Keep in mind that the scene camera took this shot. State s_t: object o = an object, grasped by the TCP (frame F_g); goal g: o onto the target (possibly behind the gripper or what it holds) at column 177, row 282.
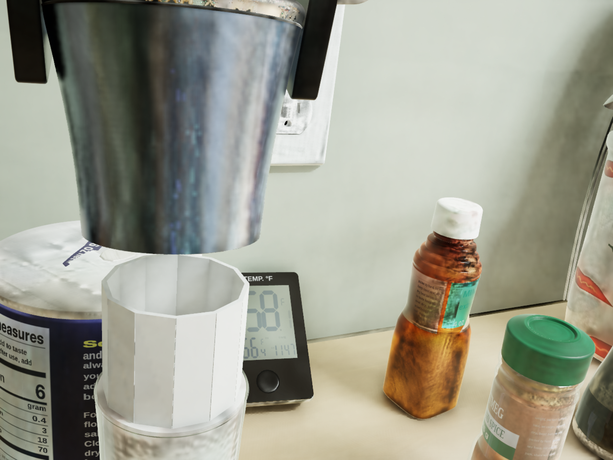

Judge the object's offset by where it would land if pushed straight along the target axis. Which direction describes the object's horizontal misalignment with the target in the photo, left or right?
Left
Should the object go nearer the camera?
No
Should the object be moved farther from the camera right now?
Yes
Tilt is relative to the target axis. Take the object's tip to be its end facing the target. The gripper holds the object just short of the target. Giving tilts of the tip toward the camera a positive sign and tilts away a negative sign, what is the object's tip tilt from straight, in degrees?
+8.8°
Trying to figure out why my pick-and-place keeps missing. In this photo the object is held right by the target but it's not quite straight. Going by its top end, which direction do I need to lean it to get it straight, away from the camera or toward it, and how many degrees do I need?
Toward the camera, 8.8°
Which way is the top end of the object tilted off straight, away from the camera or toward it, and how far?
Away from the camera, 8.8 degrees
